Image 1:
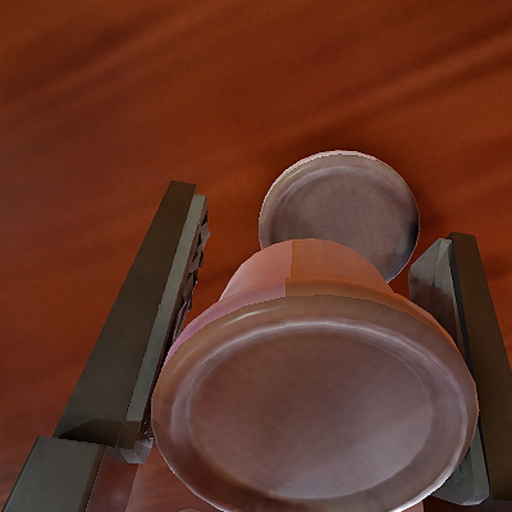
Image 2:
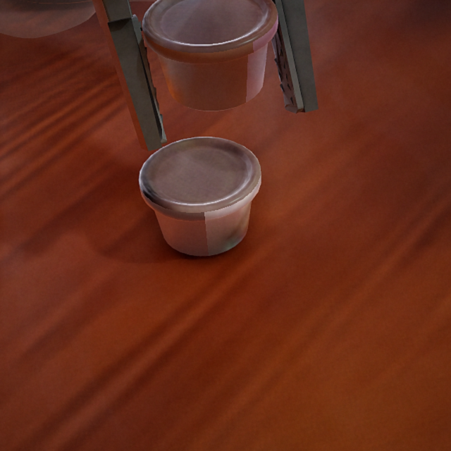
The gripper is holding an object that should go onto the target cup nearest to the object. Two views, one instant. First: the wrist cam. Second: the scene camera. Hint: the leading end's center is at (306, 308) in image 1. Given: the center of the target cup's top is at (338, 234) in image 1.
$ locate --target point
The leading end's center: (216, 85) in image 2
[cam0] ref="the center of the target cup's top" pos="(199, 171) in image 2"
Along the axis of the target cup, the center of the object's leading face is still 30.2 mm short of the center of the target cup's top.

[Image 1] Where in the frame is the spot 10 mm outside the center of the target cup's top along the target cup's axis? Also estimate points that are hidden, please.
(343, 253)

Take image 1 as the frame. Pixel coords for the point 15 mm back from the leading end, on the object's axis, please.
(309, 370)

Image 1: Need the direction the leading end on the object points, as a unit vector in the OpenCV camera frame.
[0.01, -0.40, 0.92]

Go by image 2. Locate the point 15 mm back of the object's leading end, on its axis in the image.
(212, 45)

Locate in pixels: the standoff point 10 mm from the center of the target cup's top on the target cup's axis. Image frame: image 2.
(196, 146)

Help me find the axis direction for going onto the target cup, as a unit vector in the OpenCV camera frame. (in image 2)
[0.07, 0.76, 0.65]

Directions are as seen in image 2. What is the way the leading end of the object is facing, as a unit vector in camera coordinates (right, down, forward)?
[0.08, 0.75, 0.66]

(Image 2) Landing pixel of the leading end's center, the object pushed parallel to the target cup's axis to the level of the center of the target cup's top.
(222, 161)

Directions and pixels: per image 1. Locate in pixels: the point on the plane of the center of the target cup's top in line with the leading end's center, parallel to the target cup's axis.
(303, 235)
